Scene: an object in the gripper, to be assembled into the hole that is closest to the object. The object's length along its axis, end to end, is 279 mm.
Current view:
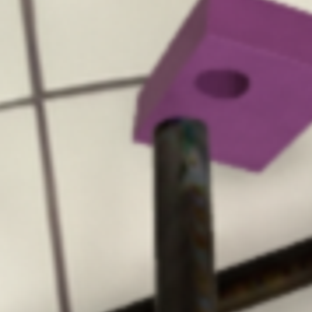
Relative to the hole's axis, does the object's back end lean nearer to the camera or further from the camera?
nearer

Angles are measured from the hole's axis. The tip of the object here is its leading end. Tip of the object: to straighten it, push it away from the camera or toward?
Toward

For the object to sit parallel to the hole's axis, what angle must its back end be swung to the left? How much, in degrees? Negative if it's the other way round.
6

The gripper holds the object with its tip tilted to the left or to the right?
The tip is tilted to the left.
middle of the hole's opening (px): (223,84)
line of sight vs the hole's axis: 57°
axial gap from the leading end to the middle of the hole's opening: 22.5 mm
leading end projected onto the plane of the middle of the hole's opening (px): (187,74)
